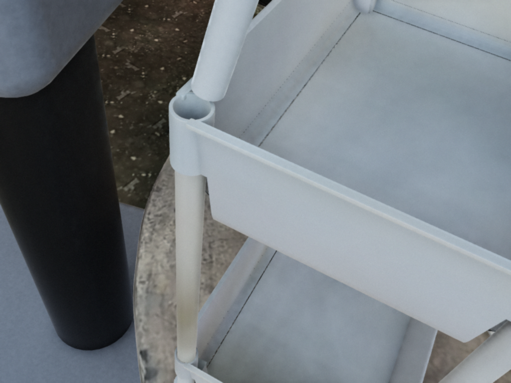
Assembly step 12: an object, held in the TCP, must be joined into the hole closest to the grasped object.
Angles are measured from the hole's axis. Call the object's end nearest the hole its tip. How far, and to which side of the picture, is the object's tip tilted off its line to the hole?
12° to the left
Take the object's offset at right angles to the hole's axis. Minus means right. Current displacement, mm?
-6.0 mm
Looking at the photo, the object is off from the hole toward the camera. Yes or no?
No
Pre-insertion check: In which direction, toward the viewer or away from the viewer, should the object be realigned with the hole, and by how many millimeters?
Toward the viewer, 7.4 mm
